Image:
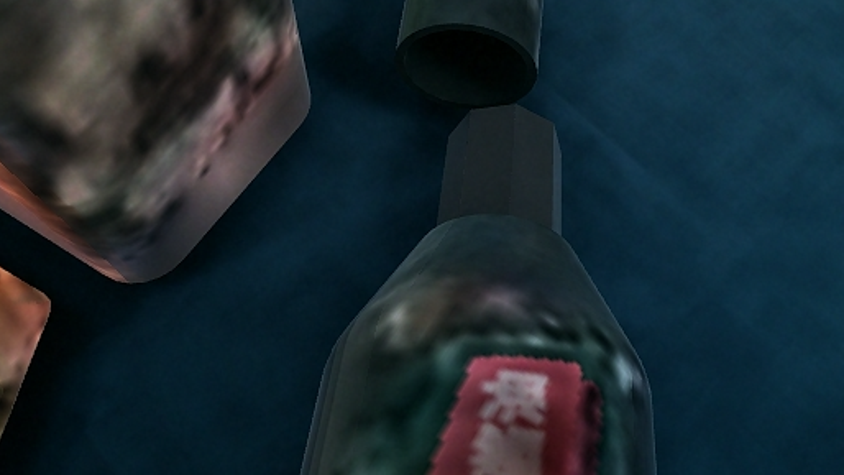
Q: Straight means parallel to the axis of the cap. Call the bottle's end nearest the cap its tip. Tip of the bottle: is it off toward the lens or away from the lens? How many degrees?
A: Away from the lens, 13°
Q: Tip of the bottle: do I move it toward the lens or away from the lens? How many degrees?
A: Toward the lens, 13°
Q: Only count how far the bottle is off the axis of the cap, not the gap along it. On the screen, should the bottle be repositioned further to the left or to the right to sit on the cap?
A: It should be repositioned further to the left.
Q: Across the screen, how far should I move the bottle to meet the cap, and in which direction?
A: 9 mm to the left
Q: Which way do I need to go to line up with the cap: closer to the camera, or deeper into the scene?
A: Closer to the camera.
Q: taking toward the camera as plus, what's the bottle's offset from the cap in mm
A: -10 mm
